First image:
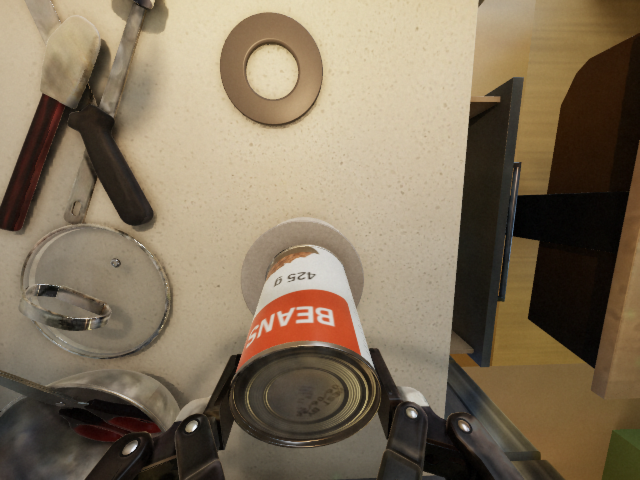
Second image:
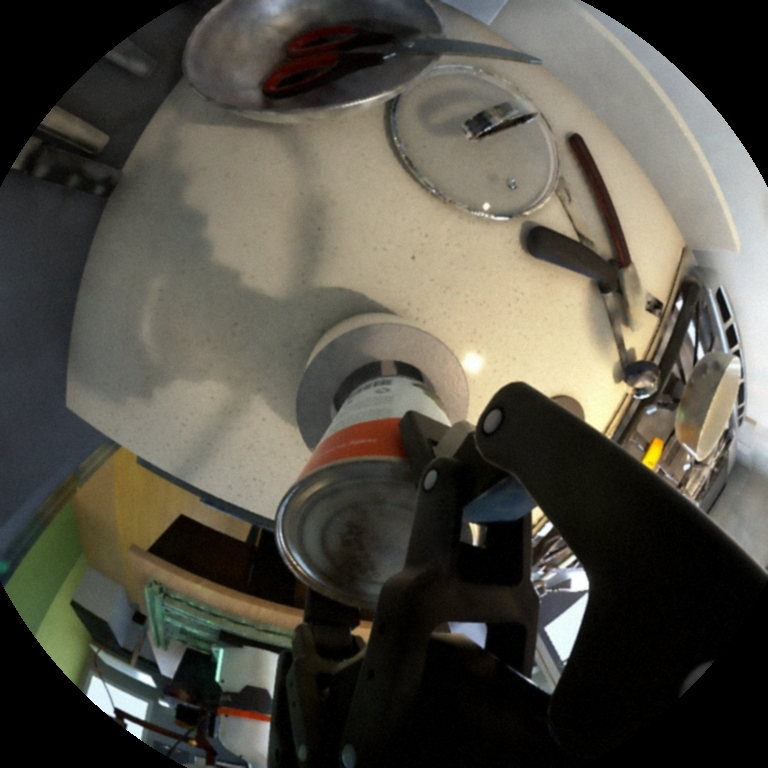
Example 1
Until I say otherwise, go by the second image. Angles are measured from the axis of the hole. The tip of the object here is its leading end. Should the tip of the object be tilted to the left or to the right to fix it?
The tip should be tilted to the left.
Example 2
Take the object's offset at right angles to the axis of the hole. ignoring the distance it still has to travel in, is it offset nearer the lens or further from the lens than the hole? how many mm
further from the lens, 7.3 mm
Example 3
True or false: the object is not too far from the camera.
False
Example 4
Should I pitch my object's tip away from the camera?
No.
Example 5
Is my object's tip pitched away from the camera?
Yes.
